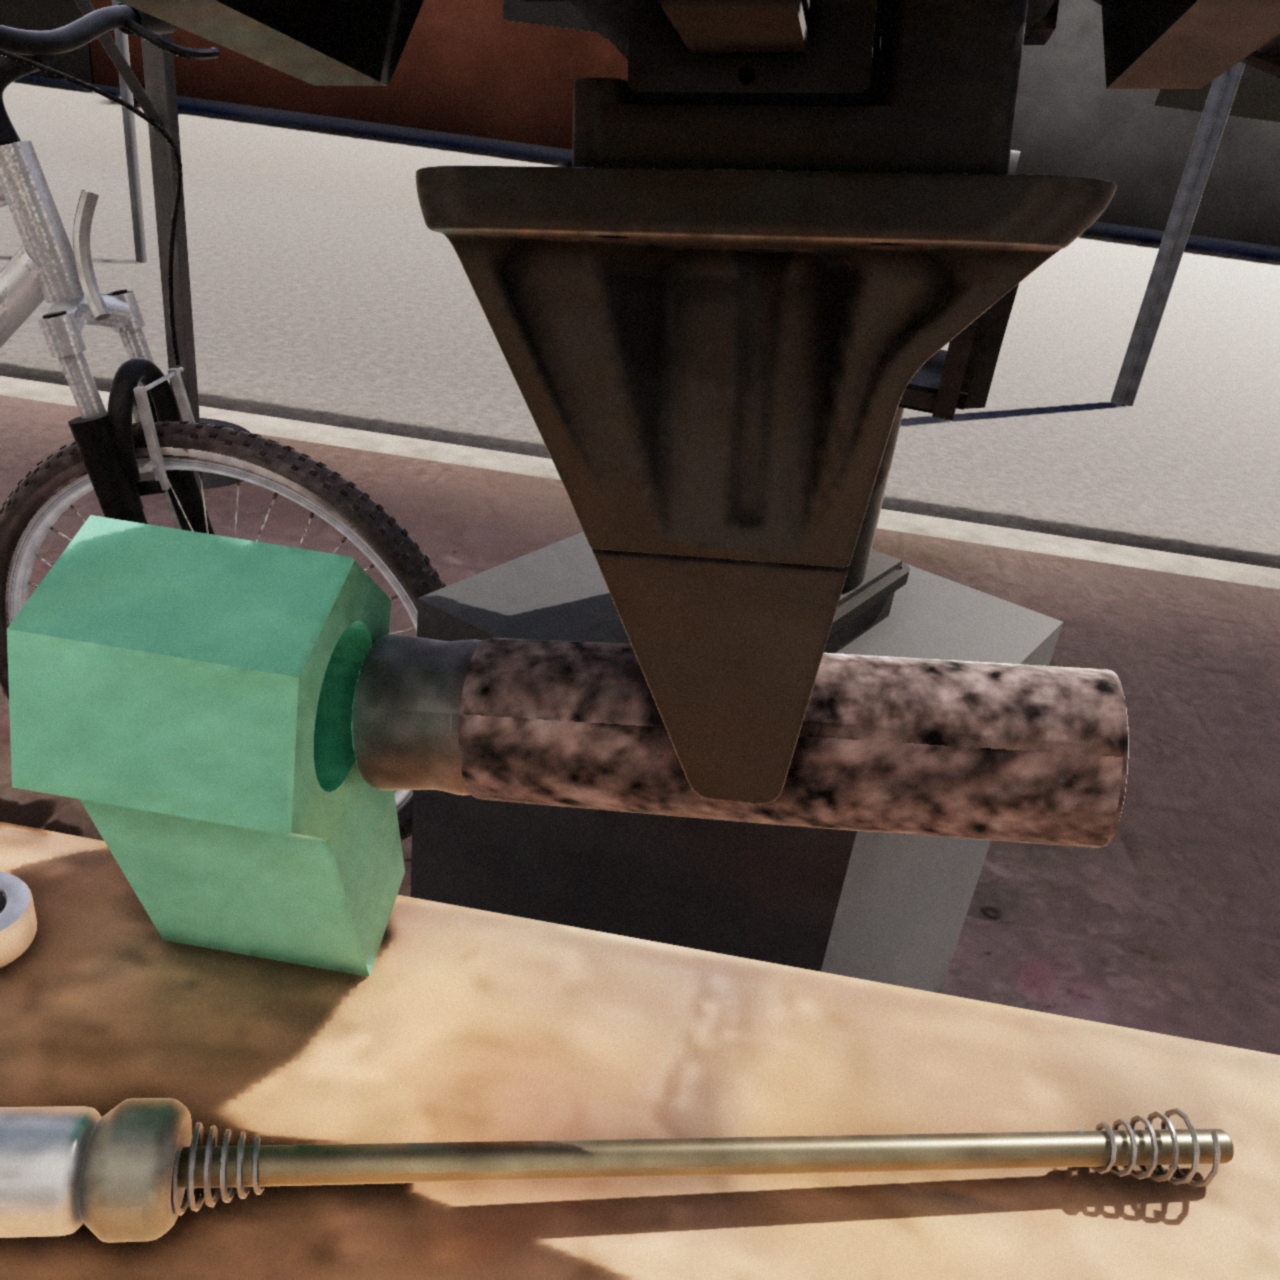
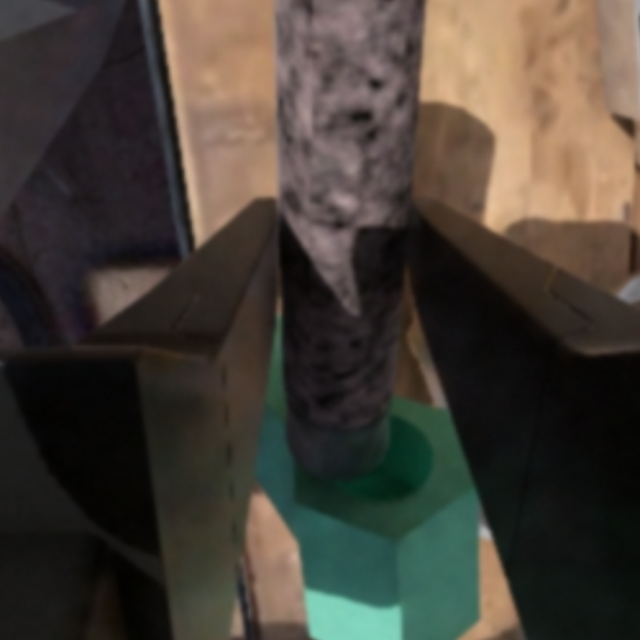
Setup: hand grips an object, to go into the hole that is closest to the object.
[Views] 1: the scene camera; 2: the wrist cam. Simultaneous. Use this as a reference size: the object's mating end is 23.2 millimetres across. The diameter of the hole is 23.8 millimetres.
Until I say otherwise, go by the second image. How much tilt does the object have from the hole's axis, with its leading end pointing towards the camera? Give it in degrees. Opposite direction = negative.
-7.3
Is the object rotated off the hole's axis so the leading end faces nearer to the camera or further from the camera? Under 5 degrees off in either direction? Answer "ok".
further
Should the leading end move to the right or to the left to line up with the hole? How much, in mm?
right, 8 mm
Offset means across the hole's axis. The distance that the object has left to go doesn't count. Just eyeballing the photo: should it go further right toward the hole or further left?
It should go further right.
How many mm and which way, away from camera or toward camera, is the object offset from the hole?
3 mm away from the camera.
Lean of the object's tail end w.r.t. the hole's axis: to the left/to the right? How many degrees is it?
right, 5.2 degrees
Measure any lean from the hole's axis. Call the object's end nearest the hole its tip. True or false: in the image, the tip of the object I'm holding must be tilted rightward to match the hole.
True
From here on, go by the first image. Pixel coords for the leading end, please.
(379, 710)
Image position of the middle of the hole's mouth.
(345, 706)
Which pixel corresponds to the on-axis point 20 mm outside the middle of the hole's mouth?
(488, 730)
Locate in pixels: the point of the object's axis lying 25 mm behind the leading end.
(546, 723)
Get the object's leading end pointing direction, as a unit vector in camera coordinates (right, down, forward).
[-0.98, -0.06, 0.17]
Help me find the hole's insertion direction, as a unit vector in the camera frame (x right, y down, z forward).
[-0.99, -0.16, 0.05]
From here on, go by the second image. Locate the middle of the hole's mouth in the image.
(377, 453)
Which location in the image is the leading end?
(336, 436)
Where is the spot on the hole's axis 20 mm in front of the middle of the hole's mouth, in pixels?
(371, 374)
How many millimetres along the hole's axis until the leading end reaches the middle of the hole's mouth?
2 mm
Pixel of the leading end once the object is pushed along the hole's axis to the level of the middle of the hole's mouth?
(337, 444)
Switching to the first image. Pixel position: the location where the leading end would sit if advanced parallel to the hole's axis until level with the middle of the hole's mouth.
(363, 708)
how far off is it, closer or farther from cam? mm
farther, 9 mm
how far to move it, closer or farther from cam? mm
closer, 9 mm
